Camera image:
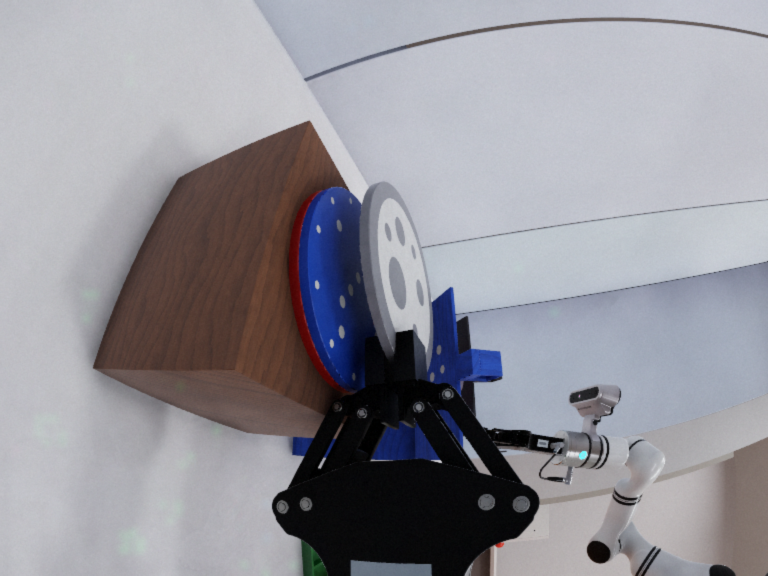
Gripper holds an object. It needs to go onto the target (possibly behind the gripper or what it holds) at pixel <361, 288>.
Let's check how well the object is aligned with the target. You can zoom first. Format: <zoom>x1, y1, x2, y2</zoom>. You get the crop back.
<zoom>170, 100, 540, 470</zoom>
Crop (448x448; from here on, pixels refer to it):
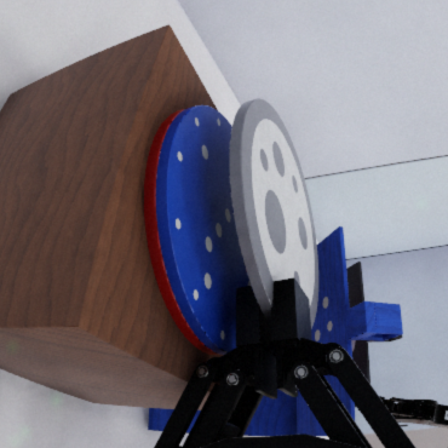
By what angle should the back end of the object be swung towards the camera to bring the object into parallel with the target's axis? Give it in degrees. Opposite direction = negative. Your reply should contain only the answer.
-1
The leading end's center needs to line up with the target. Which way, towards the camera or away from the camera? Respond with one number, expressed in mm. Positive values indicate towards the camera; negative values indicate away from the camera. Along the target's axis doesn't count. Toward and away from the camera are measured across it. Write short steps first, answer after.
Leading end at (279, 218), target at (231, 228)
Gap along the axis ≈ 15.5 mm
Pushed straight on, it lands at (241, 224)
Its miss has a component of 10.2 px away from the camera
Scale that way ≈ 0.91 px/mm
Offset = 10.2 / 0.91 = 11.2 mm
Final answer: 11.2
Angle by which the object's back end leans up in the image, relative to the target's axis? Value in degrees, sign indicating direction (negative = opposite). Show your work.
Leading end at (279, 218)
10 mm back along its center line: (304, 214)
If it were straight, that would be at (304, 215)
The difference has a component of 0.7 px up in the image
At about 2.66 px/mm, that's 0.7 / 2.66 = 0.3 mm
Its back end leans asin(0.3 / 10) = 2° that way, so its leading end points down in the image
Final answer: 2
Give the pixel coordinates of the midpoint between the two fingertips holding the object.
(274, 284)
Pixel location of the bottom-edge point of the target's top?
(251, 348)
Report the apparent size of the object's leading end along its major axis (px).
243
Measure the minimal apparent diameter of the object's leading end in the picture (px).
70
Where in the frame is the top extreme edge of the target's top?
(213, 107)
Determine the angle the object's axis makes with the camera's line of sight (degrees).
74
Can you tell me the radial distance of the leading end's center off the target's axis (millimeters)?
11.3
